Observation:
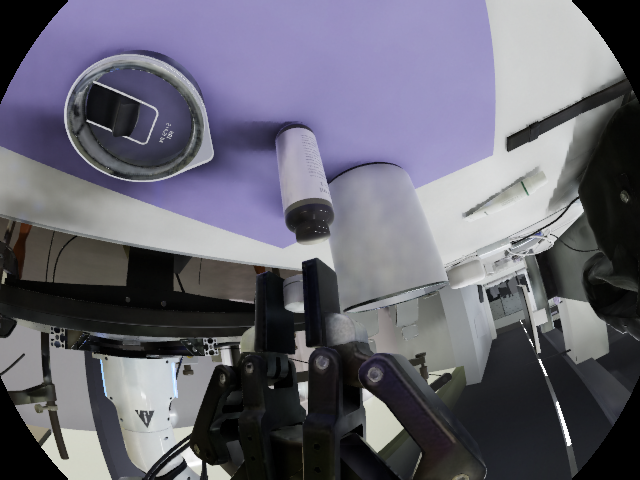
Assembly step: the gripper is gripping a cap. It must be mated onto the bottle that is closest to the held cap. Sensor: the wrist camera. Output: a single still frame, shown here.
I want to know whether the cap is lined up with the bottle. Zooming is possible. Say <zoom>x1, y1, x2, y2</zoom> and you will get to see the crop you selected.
<zoom>240, 190, 340, 290</zoom>
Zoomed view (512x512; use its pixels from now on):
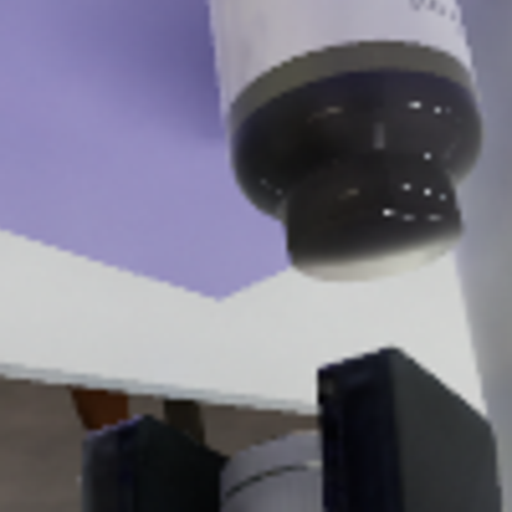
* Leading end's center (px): [330, 472]
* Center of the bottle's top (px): [376, 246]
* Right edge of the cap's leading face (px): [439, 462]
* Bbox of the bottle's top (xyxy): [290, 205, 462, 282]
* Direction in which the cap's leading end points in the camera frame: [-0.08, -0.84, 0.53]
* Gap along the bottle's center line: 15.6 mm
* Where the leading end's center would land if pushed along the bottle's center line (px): [306, 326]
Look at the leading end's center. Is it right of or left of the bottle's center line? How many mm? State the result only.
7.9 mm left
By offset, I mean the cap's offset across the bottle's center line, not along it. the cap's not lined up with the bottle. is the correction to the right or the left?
to the right
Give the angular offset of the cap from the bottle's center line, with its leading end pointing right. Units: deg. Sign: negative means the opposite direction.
+5
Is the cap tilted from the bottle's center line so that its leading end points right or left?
Right
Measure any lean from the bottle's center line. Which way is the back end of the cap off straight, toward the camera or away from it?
Toward the camera, by 9°.
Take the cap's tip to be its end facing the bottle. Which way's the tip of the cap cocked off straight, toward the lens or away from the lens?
Away
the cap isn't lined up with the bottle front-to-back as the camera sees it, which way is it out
back, away from the camera
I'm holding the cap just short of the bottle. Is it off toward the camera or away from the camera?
It's off away from the camera.
